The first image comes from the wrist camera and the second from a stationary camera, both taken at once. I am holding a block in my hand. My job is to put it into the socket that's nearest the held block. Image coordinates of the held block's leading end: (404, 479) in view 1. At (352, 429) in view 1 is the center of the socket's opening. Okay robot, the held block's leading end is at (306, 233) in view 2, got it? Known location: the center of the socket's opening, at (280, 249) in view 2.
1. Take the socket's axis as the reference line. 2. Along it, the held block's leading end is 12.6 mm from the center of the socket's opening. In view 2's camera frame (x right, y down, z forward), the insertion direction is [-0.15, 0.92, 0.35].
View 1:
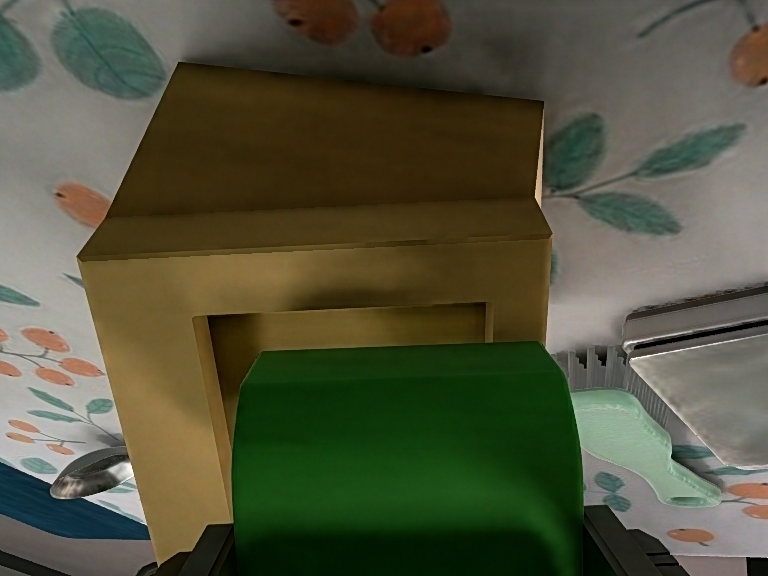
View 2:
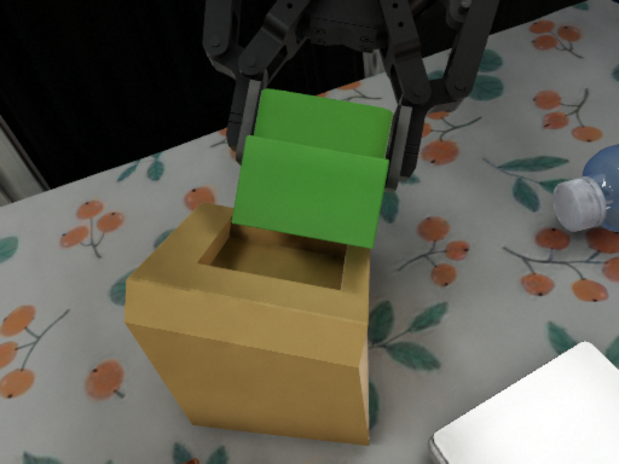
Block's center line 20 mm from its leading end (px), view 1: (407, 521)
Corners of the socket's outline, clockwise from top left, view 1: (191, 316), (493, 301), (488, 524), (233, 536)
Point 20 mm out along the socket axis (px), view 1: (350, 488)
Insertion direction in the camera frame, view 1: [-0.02, -0.48, 0.88]
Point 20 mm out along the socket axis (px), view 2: (286, 211)
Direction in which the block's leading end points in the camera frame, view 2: [-0.18, 0.98, 0.04]
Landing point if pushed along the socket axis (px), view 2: (302, 257)
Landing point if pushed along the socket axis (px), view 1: (402, 442)
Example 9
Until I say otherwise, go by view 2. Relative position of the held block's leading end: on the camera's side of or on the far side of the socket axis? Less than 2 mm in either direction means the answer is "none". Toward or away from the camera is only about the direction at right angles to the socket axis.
Camera's side
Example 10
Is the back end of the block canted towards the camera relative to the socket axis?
No
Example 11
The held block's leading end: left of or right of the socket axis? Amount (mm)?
11 mm right
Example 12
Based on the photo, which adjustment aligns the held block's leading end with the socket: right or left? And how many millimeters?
11 mm left
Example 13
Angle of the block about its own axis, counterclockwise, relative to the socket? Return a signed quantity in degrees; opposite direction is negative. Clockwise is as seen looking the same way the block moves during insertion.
-1
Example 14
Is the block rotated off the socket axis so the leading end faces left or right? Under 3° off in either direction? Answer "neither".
neither
